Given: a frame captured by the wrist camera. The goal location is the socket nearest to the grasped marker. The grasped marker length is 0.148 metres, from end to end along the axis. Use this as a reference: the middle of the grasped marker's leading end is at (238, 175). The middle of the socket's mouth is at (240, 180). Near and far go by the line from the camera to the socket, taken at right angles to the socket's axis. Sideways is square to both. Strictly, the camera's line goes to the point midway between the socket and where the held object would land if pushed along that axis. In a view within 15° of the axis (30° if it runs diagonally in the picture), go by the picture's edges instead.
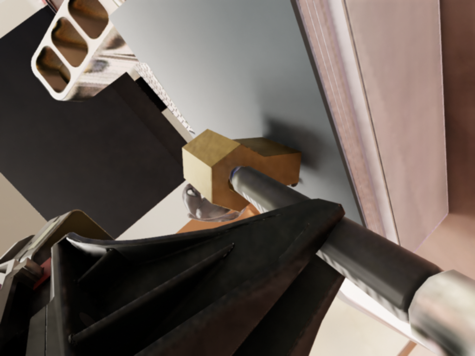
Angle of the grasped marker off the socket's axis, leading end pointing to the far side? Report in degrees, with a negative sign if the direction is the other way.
9
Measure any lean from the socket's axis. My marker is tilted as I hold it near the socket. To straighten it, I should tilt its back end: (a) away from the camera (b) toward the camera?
a
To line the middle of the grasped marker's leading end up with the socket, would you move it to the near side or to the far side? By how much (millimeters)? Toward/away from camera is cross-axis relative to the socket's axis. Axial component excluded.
far side, 5.8 mm
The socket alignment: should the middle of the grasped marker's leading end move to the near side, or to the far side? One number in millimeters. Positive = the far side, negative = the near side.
5.8
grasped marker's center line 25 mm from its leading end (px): (259, 189)
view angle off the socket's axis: 38°
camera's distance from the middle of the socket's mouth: 16.2 cm
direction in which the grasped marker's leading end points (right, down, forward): [-0.40, -0.27, 0.88]
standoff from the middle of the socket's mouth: 3.6 mm
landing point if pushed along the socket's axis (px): (235, 173)
